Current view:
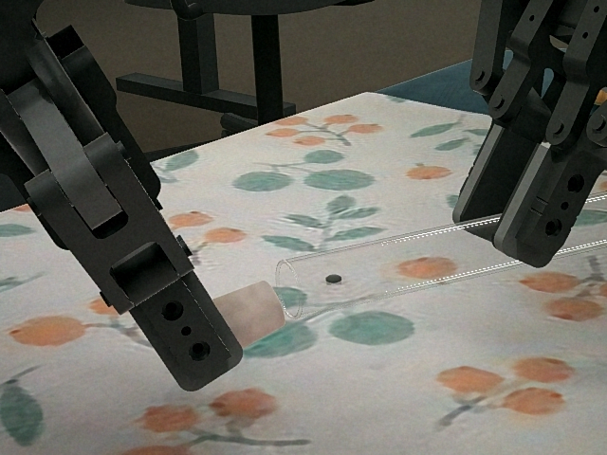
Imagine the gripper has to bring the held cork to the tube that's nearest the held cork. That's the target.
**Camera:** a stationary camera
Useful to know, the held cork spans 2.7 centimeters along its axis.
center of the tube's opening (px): (287, 289)
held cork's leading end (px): (274, 302)
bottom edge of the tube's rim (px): (293, 316)
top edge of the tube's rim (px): (281, 263)
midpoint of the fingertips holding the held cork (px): (193, 337)
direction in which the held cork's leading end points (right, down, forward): [0.88, -0.39, 0.28]
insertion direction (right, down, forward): [0.91, -0.19, 0.38]
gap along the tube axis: 7.3 mm
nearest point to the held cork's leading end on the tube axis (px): (266, 294)
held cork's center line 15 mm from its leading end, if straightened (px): (230, 312)

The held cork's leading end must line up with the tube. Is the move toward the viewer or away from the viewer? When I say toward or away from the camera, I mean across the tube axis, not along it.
away

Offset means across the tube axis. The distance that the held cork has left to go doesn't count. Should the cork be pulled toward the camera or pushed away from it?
pushed

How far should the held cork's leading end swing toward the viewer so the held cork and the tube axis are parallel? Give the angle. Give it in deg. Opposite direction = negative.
-6

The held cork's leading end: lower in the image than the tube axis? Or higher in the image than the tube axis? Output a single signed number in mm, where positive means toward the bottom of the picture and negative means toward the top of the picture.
3.0

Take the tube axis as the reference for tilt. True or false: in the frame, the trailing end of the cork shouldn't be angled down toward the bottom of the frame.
True
